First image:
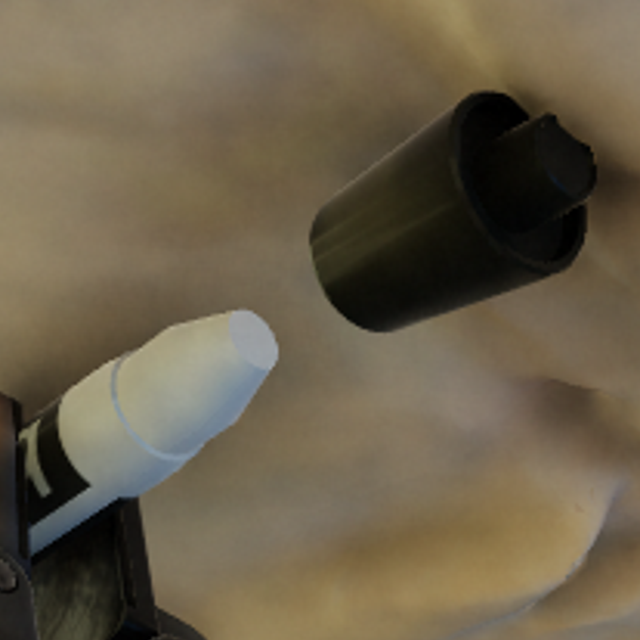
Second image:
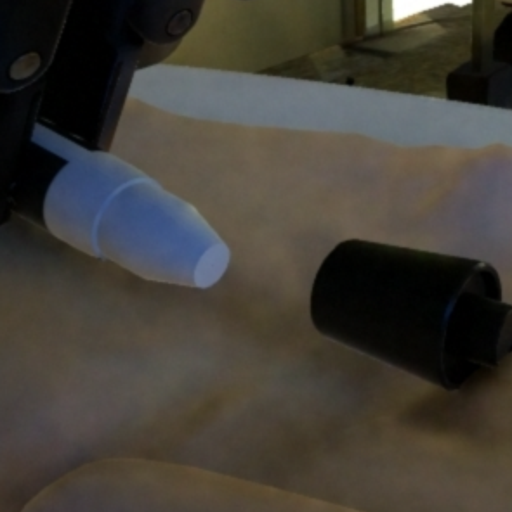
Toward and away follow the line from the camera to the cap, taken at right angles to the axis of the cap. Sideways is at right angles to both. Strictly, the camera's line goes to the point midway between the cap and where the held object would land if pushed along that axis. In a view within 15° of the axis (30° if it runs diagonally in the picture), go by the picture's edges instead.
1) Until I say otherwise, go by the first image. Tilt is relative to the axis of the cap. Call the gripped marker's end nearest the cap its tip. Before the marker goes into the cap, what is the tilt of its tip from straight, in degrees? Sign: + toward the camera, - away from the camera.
-10°
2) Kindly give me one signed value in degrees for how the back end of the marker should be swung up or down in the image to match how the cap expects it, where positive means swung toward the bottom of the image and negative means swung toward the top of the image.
-6°
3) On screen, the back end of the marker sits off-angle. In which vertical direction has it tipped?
Down
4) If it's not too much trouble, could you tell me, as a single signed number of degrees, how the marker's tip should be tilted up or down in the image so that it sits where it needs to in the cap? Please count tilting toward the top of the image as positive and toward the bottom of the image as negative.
-6°
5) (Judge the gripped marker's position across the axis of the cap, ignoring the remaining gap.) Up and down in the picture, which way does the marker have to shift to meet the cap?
Up
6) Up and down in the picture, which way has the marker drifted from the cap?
Down
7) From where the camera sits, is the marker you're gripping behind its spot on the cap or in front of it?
Behind
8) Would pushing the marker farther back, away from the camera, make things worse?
Yes
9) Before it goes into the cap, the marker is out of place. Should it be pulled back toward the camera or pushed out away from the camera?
Pulled back
